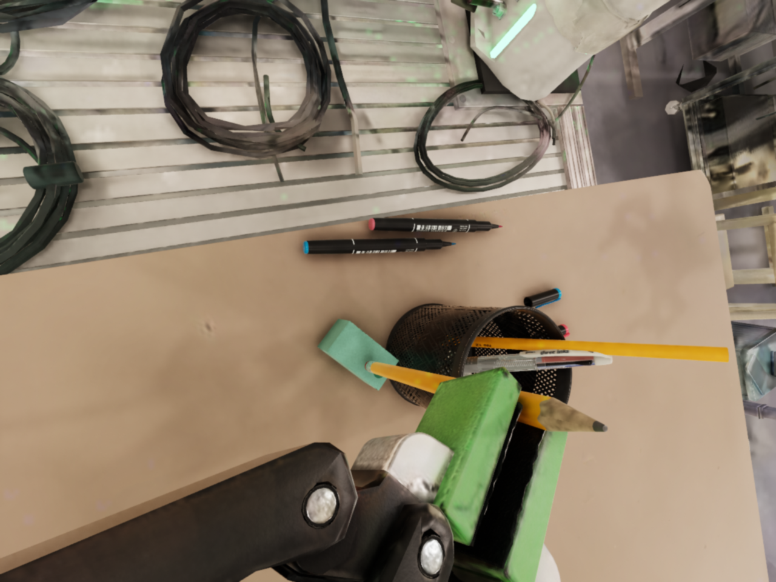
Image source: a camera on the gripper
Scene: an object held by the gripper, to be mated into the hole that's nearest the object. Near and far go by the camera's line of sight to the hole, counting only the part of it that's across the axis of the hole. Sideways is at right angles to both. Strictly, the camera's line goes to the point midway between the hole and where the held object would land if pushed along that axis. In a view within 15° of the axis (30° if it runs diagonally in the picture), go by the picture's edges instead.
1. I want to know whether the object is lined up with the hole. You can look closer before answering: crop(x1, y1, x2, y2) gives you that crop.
crop(300, 330, 400, 430)
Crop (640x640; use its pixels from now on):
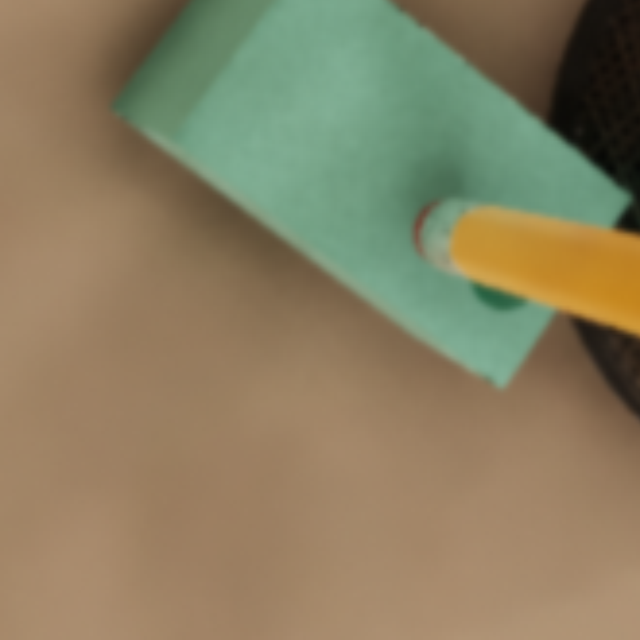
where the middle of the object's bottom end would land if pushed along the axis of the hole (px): (436, 229)
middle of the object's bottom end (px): (443, 232)
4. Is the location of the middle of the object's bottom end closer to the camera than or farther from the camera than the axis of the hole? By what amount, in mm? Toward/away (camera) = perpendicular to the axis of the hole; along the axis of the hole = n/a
closer, 9 mm
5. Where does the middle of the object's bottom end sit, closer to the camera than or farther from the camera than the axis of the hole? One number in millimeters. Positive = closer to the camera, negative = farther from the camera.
9
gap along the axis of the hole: 2 mm
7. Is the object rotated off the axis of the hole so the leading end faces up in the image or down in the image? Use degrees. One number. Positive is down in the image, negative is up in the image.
2.5
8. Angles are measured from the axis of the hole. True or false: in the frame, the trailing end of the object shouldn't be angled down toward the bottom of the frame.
False
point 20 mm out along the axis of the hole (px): (585, 308)
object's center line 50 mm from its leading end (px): (588, 270)
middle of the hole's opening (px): (507, 270)
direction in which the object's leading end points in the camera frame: [-0.29, 0.13, 0.95]
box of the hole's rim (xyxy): [470, 230, 543, 310]
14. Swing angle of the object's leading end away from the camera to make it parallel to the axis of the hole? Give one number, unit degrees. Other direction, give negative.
-9.0
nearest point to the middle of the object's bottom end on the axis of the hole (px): (514, 274)
